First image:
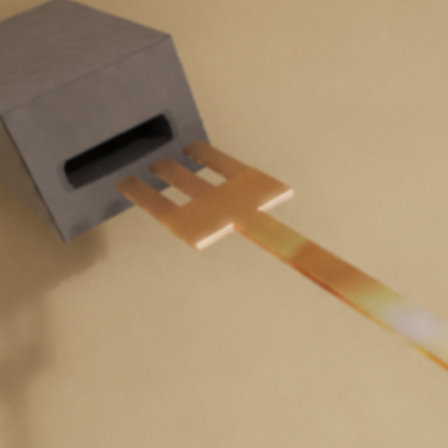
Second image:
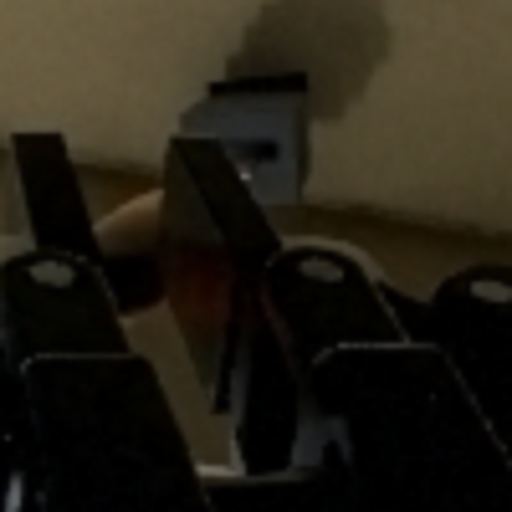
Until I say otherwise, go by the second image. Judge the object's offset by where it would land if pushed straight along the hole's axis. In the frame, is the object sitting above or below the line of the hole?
Below
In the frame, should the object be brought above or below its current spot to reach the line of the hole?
Above
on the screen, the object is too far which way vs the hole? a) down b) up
a
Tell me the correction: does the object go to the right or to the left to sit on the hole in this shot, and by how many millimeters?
To the right, 1 millimeter
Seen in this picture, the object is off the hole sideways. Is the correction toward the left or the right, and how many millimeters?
Toward the right, 1 mm
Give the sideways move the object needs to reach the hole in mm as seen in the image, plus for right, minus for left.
+1 mm
